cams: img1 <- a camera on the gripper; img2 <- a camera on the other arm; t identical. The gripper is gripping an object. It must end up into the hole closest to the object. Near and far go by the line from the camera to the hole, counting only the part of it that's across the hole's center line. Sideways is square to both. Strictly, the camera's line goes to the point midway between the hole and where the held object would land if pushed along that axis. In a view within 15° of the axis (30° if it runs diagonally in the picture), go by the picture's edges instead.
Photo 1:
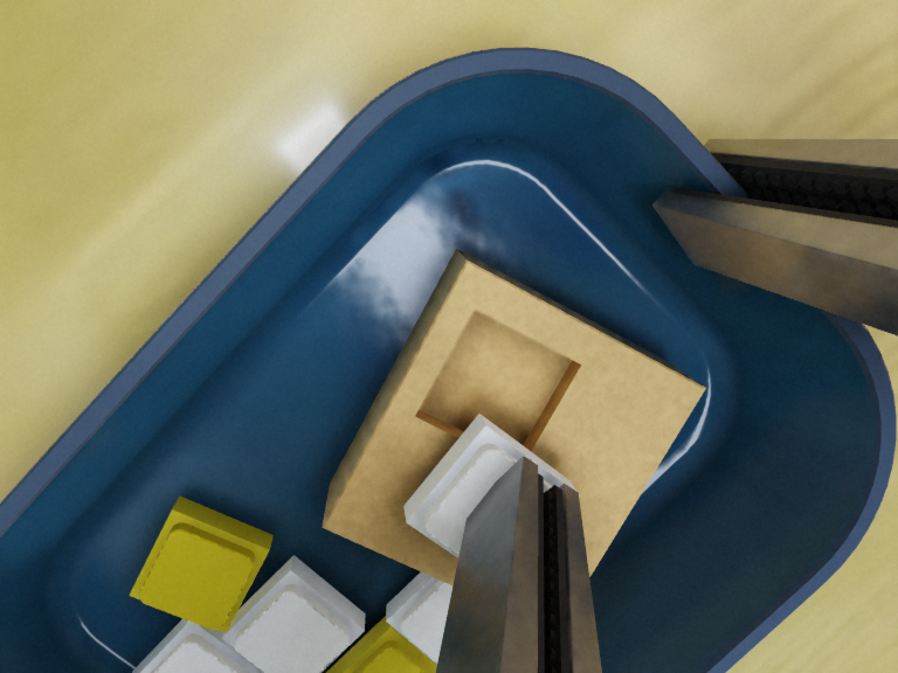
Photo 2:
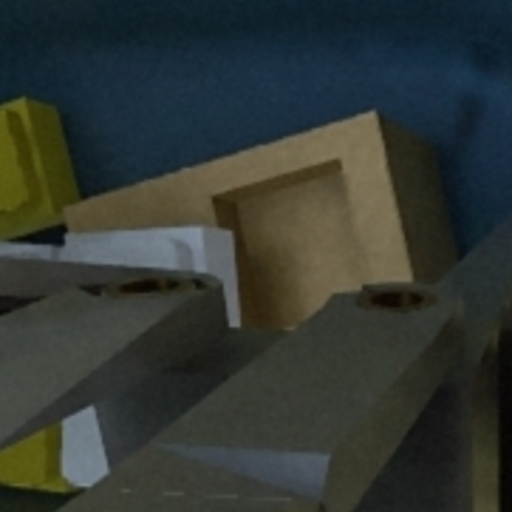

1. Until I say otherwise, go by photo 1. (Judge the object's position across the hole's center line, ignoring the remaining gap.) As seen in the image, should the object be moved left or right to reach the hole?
Right
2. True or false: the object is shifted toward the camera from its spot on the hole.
False
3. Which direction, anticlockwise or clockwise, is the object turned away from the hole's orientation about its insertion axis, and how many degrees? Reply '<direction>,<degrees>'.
clockwise,10
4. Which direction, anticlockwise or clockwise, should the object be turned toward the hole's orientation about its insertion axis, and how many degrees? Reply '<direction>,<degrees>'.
anticlockwise,10
